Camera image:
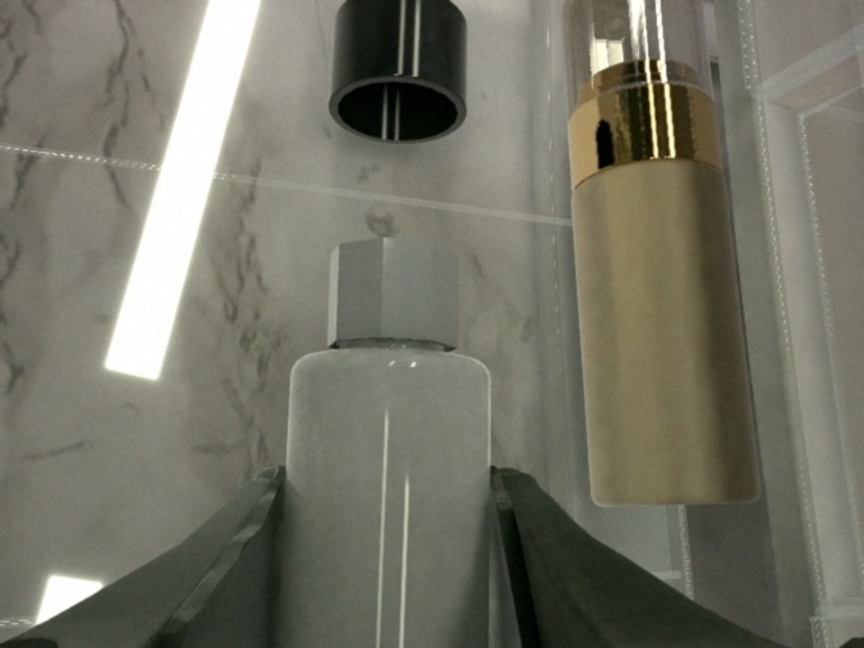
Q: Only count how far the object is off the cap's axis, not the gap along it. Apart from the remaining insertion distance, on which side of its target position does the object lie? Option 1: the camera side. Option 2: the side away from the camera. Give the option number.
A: 1
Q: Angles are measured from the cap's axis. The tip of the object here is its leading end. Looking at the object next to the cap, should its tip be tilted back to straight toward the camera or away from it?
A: Its tip should be tilted back away from the camera.
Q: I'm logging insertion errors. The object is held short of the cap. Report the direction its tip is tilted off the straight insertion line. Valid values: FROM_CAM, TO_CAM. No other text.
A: TO_CAM
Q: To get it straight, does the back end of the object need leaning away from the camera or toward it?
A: Toward the camera
